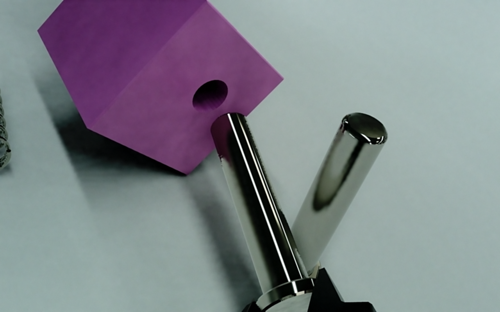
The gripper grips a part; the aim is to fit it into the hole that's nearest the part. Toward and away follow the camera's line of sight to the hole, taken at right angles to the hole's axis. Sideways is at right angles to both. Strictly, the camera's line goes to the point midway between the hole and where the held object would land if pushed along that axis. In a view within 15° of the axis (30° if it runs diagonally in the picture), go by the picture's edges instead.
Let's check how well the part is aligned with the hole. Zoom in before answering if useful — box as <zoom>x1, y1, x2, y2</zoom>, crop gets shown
<zoom>170, 70, 400, 300</zoom>
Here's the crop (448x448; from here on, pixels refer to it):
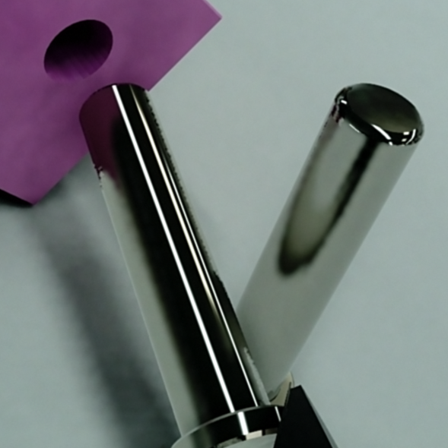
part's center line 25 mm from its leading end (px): x=160, y=236
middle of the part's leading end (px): x=113, y=104
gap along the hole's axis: 11.0 mm
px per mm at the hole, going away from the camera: 4.3
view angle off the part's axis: 51 degrees
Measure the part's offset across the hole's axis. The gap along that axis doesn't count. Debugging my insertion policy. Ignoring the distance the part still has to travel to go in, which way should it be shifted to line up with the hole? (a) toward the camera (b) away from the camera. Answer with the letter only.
a
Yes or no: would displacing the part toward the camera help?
Yes
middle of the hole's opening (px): x=78, y=52
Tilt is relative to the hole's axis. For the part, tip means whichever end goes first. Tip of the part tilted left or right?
Right
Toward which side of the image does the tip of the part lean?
Right
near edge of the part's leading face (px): x=98, y=84
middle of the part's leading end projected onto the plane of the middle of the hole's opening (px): x=80, y=62
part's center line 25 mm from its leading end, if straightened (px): x=199, y=214
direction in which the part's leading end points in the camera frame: [-0.29, -0.78, 0.56]
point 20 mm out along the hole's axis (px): x=141, y=131
